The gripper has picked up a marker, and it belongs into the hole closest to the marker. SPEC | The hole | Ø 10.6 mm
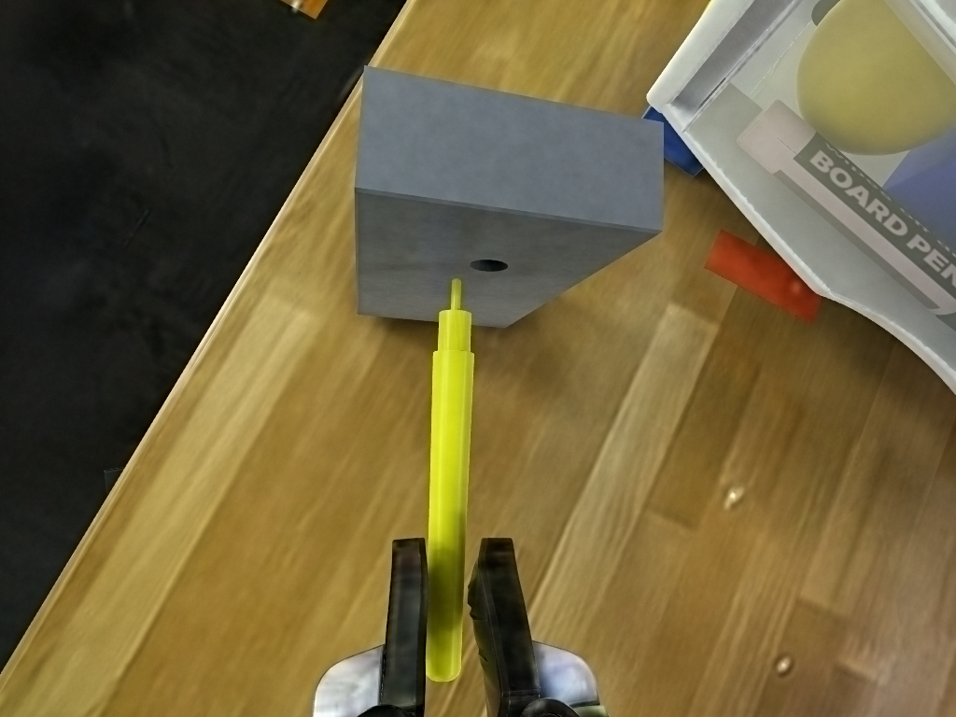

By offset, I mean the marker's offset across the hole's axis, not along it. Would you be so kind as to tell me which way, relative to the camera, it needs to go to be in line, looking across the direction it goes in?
Away from the camera

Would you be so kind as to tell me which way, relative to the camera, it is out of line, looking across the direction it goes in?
Toward the camera

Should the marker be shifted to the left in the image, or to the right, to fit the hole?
It should be shifted to the right.

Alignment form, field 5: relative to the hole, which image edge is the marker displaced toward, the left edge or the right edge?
Left edge

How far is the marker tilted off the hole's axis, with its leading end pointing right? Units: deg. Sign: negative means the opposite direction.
-1

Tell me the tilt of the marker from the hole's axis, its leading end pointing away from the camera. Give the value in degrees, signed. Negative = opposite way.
2

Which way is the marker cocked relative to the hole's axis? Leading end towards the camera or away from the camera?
Away

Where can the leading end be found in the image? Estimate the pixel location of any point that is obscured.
(456, 278)

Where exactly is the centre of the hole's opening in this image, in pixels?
(488, 265)

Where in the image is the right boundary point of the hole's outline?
(508, 266)

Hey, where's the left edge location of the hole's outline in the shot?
(469, 264)

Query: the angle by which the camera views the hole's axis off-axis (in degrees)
73

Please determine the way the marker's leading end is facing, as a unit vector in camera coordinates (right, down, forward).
[0.03, -0.99, 0.15]

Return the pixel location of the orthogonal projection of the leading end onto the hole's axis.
(487, 282)

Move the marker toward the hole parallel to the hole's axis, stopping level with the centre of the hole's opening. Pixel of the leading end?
(457, 261)

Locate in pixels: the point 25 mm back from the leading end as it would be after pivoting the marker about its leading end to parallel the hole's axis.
(451, 371)
